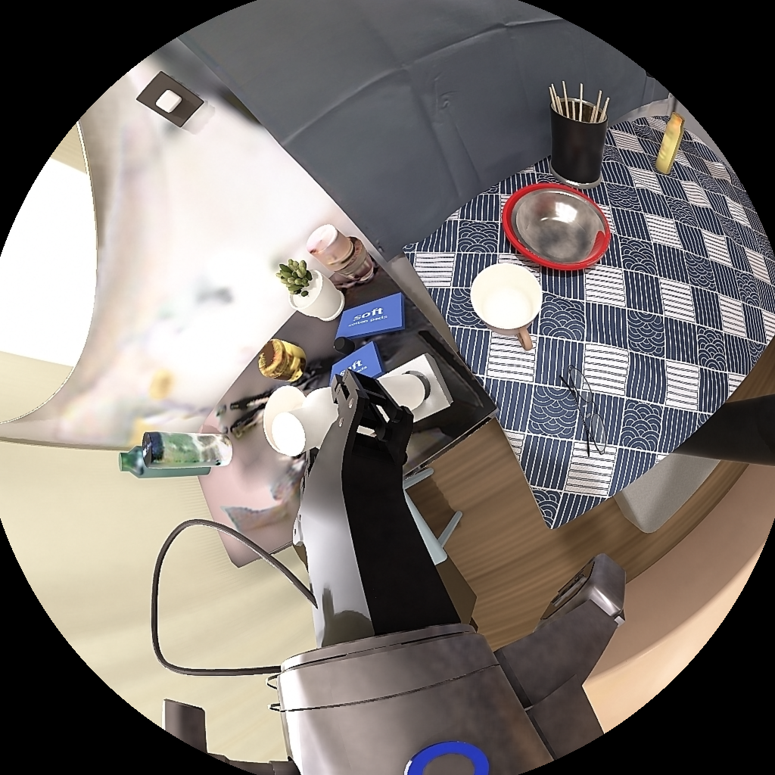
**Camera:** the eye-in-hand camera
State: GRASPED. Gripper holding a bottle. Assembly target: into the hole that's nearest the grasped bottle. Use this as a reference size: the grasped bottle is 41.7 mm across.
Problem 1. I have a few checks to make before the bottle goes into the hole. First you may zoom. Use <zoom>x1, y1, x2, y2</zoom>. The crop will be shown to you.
<zoom>350, 350, 450, 450</zoom>
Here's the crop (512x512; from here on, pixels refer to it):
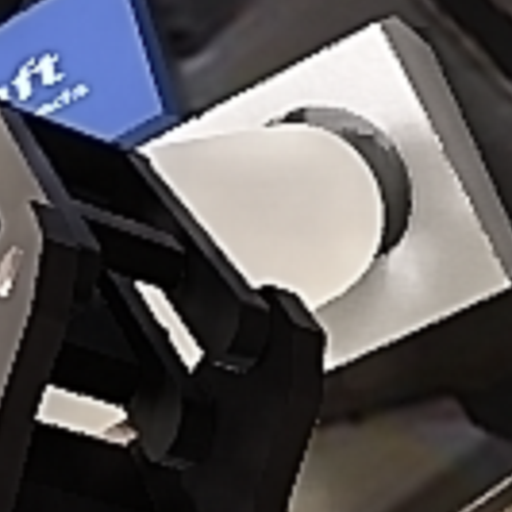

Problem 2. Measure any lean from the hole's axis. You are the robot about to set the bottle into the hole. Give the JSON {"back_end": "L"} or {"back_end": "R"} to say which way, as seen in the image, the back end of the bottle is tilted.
{"back_end": "L"}

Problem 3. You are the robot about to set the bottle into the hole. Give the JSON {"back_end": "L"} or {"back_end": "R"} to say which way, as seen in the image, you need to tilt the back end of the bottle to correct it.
{"back_end": "R"}

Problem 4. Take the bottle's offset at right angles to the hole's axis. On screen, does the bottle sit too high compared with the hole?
No

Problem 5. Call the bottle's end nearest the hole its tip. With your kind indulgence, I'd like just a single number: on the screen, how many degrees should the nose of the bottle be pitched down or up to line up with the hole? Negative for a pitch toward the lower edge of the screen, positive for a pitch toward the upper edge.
+3.4°

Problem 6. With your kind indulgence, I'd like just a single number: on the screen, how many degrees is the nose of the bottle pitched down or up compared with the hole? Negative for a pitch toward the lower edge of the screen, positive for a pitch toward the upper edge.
-3.4°
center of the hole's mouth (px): (320, 196)
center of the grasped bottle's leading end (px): (295, 214)
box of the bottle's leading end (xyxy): [210, 124, 382, 303]
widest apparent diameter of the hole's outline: 183 px
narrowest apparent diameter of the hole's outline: 175 px

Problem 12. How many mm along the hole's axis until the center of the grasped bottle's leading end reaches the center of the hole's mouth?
Hard to tell from nearly end-on: about 0 to 32 mm. A look from the side would help.
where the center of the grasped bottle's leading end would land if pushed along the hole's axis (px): (303, 207)
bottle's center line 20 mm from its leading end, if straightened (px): (275, 230)
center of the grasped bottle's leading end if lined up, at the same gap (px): (313, 203)
